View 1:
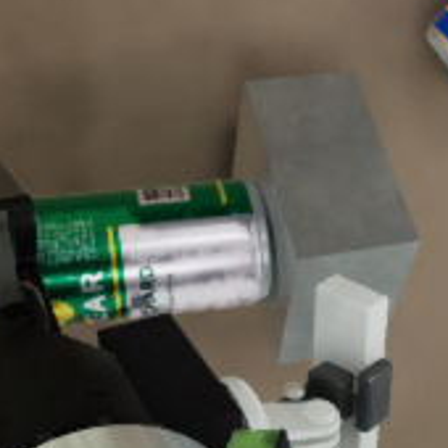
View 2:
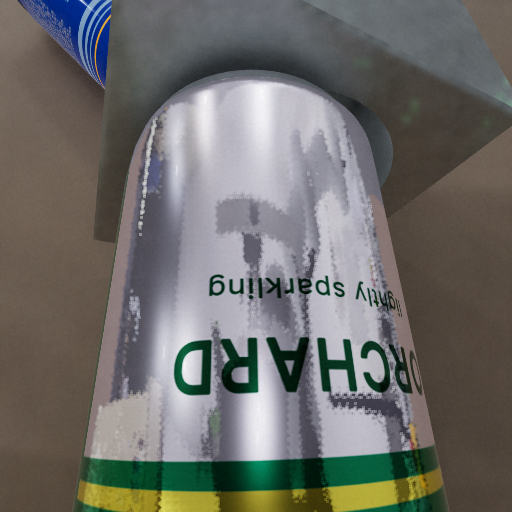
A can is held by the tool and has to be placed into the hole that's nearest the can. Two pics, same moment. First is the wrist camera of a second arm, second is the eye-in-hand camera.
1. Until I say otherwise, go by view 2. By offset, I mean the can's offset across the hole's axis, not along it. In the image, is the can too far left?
Yes
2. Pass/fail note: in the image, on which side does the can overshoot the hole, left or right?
Left
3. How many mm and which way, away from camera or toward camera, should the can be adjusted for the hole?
13.1 mm away from the camera.
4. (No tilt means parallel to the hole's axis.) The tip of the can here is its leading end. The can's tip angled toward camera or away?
toward
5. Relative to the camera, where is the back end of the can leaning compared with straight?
Away from the camera
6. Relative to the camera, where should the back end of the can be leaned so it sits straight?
Toward the camera
